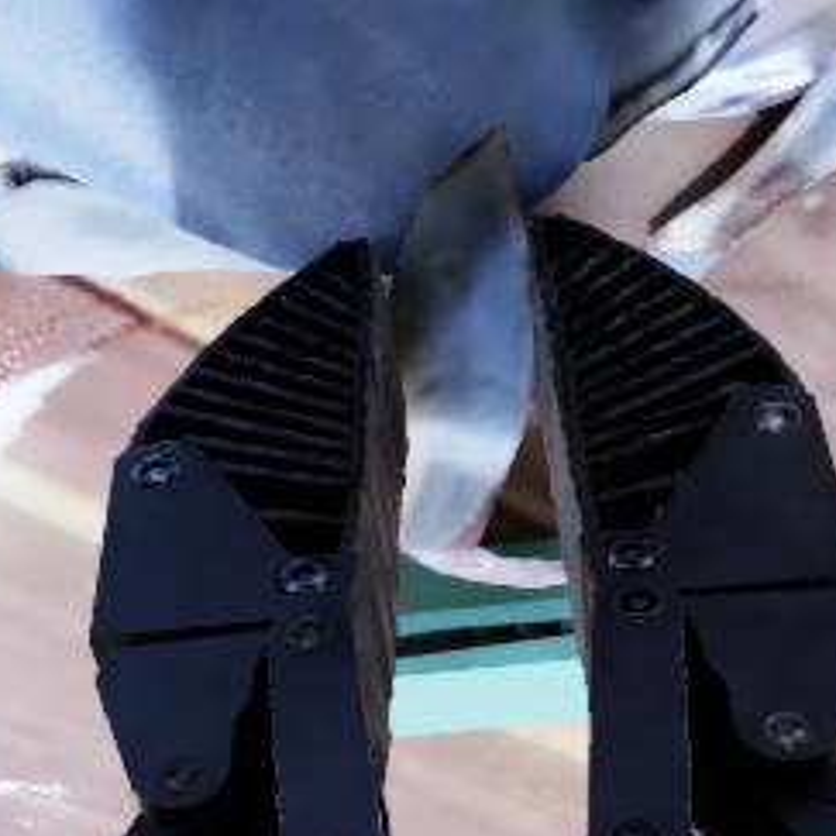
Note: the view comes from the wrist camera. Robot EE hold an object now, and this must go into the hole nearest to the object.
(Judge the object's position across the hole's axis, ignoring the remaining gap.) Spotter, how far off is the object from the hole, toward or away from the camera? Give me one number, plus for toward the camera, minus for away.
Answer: -6.1 mm
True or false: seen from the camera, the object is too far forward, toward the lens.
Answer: False
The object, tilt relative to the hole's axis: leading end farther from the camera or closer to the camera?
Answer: Farther
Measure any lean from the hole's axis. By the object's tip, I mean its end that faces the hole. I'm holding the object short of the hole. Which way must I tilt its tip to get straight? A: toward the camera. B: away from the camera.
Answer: A
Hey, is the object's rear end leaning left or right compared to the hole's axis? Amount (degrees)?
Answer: 1° right
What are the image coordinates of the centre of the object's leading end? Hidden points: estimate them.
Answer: (545, 583)
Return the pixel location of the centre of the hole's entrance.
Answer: (472, 636)
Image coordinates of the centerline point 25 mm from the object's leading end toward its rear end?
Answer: (537, 527)
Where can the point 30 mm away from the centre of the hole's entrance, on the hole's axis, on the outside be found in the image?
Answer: (451, 568)
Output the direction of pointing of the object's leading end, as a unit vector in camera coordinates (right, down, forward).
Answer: [0.15, 0.47, 0.87]
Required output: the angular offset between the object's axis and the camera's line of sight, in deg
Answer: 23
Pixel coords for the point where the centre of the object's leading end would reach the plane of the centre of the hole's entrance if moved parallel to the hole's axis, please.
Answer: (546, 587)
